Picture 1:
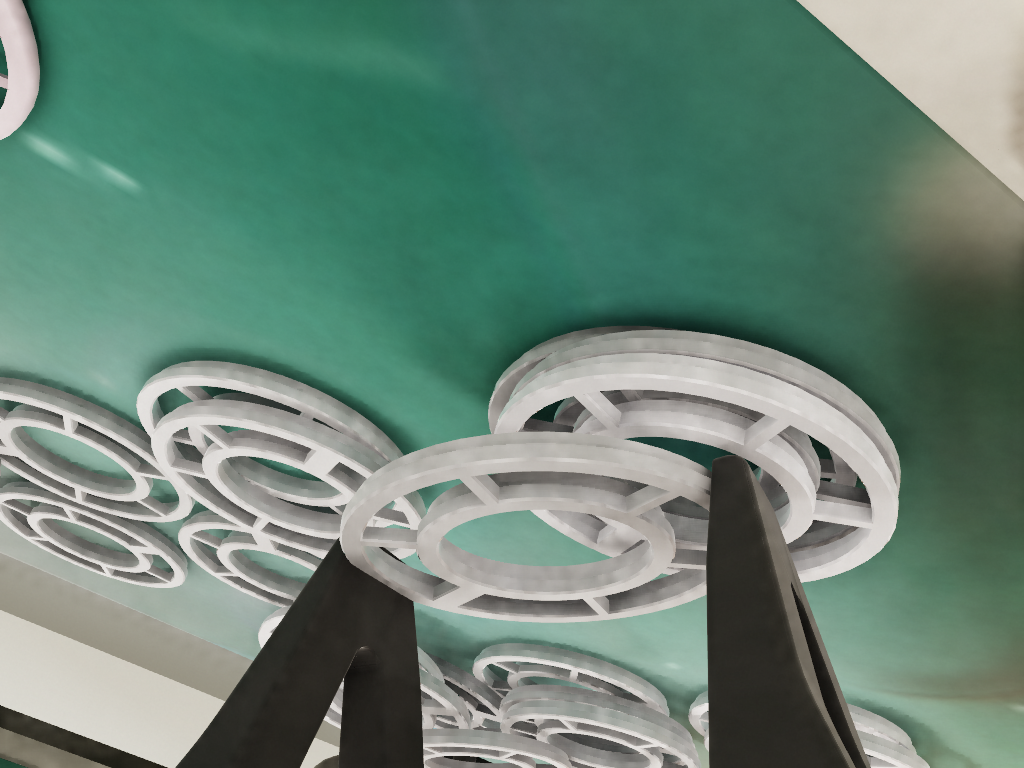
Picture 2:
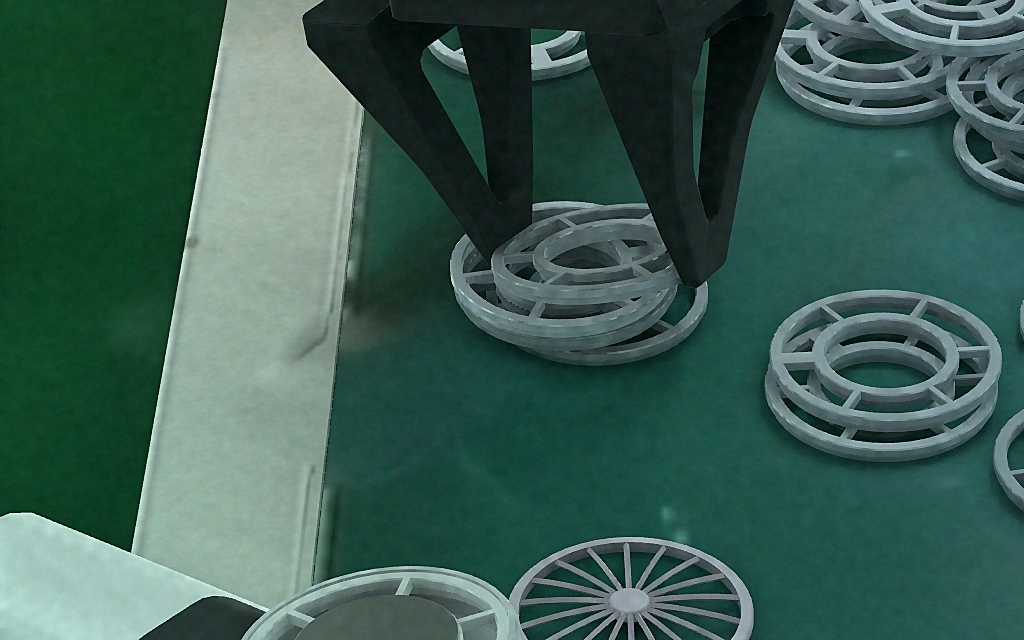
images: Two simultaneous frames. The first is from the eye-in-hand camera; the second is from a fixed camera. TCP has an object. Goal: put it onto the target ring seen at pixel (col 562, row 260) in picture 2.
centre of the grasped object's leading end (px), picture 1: (545, 524)
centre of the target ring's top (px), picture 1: (682, 497)
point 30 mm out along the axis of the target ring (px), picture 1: (639, 725)
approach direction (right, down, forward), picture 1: [0.26, -0.81, 0.53]
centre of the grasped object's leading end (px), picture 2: (606, 263)
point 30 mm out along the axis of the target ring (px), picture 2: (559, 151)
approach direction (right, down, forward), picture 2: [0.03, 0.83, 0.56]
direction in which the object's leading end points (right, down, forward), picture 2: [0.14, 0.92, 0.37]
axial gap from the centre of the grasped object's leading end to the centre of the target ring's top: 0.77 cm
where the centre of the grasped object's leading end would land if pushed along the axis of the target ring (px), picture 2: (607, 291)
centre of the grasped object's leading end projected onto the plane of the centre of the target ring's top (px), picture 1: (558, 474)
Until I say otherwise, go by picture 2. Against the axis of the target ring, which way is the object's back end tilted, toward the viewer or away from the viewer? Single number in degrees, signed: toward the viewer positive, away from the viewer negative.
-12
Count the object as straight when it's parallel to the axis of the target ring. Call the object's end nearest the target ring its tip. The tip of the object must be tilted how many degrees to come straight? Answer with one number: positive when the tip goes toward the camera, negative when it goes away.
-12°
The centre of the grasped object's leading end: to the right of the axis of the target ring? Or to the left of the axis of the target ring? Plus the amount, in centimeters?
1.03 cm right
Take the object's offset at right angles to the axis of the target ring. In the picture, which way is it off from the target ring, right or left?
right
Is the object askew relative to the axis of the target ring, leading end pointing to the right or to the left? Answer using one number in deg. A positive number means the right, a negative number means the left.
7
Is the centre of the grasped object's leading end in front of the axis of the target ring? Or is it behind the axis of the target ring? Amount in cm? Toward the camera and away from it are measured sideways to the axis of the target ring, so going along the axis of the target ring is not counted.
1.32 cm in front
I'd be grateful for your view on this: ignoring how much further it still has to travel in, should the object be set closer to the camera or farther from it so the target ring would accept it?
farther
